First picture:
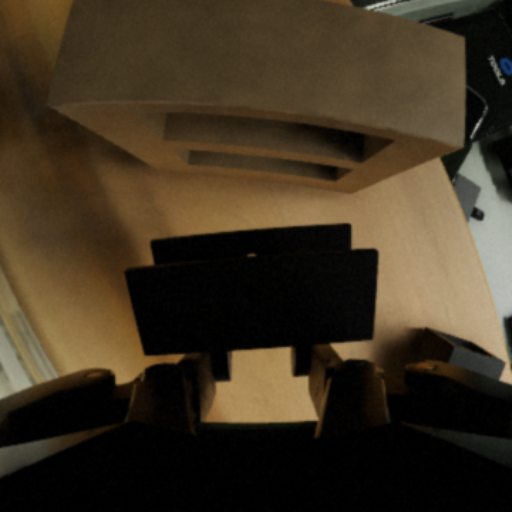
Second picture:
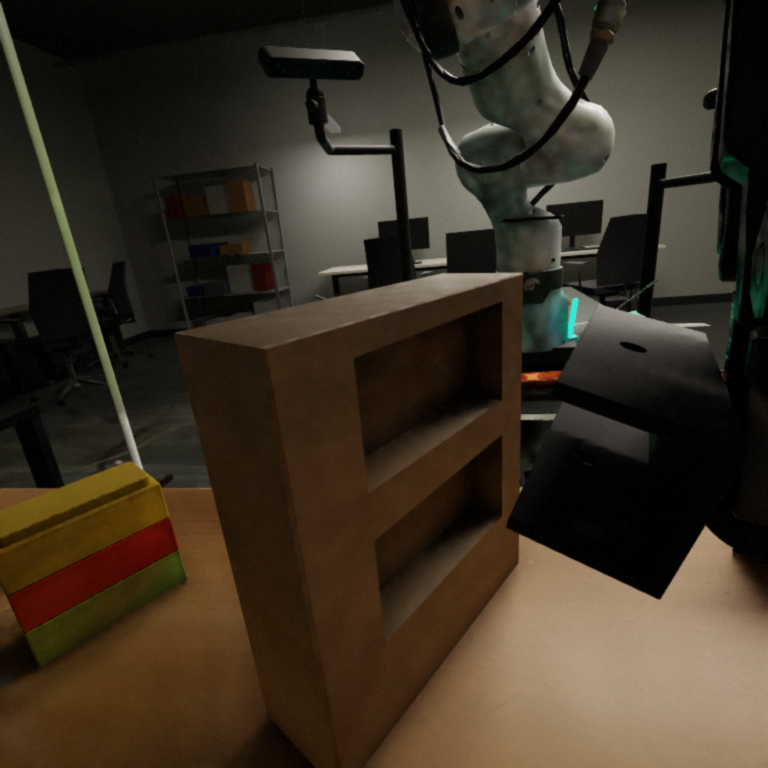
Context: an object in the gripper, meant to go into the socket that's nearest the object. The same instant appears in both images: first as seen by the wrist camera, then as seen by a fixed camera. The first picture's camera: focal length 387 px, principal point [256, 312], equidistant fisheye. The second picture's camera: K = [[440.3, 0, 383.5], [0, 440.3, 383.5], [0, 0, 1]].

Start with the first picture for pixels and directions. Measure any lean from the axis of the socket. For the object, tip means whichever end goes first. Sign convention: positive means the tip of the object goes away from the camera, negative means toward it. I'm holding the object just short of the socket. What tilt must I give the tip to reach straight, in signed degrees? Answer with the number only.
15

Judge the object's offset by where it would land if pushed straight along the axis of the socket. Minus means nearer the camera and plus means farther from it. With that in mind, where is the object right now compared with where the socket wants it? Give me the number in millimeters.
-2.8 mm

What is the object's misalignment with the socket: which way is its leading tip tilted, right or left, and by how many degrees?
Left, 11 degrees
